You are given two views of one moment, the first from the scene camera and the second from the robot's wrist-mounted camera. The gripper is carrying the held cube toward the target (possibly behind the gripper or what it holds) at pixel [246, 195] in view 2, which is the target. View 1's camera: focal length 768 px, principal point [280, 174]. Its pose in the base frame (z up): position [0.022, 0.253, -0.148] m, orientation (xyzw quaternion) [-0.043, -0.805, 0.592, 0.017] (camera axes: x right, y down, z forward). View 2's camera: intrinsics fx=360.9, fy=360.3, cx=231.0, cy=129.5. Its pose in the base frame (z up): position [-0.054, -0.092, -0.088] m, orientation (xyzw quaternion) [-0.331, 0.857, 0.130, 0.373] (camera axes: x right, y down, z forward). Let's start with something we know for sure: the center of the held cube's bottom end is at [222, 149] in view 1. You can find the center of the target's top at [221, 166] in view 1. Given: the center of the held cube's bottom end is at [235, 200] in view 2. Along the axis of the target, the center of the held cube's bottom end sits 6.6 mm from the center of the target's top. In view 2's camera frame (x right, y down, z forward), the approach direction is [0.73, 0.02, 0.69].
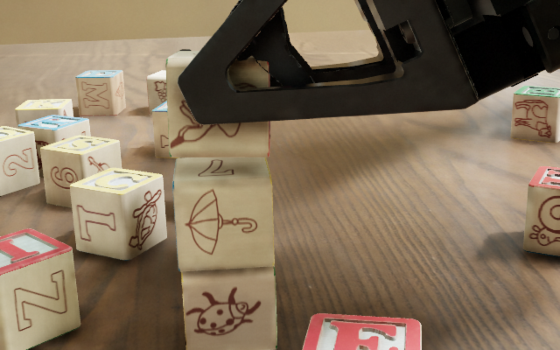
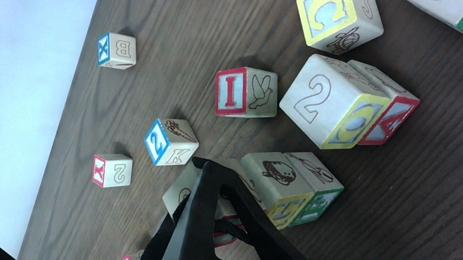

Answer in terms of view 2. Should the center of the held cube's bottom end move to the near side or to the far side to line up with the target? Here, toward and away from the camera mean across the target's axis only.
Near side

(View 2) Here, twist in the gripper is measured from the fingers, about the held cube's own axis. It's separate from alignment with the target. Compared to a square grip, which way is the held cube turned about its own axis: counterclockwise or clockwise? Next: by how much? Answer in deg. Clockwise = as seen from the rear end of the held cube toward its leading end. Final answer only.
Counterclockwise, 1°

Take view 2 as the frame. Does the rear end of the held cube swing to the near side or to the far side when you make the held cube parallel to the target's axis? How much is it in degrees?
Far side, 4°

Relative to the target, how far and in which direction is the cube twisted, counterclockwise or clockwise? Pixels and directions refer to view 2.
It's twisted 5° clockwise.

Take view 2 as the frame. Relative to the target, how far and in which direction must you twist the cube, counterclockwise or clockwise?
Twist it 5° counterclockwise.

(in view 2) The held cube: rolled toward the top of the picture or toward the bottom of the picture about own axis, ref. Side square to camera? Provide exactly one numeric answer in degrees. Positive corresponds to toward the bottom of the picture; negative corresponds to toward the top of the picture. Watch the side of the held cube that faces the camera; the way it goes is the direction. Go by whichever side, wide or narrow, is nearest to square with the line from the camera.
-30

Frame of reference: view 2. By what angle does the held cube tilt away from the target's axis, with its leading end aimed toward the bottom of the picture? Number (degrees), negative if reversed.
1

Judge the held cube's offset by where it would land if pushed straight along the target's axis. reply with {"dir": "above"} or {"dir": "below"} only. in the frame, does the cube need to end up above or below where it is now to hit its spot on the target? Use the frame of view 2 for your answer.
{"dir": "above"}

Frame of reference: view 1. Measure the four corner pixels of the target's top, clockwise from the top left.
[175, 156], [265, 152], [272, 178], [171, 183]

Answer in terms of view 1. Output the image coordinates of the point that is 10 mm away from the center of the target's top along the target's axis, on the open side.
[220, 136]

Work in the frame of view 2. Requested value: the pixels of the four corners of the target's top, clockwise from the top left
[244, 153], [279, 199], [248, 237], [218, 191]

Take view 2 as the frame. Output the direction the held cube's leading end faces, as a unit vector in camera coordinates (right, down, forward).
[0.68, 0.05, 0.73]

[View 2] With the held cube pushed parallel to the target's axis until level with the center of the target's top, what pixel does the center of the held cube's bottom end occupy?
[244, 199]

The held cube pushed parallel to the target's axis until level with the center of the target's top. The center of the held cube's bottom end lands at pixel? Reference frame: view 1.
[223, 169]
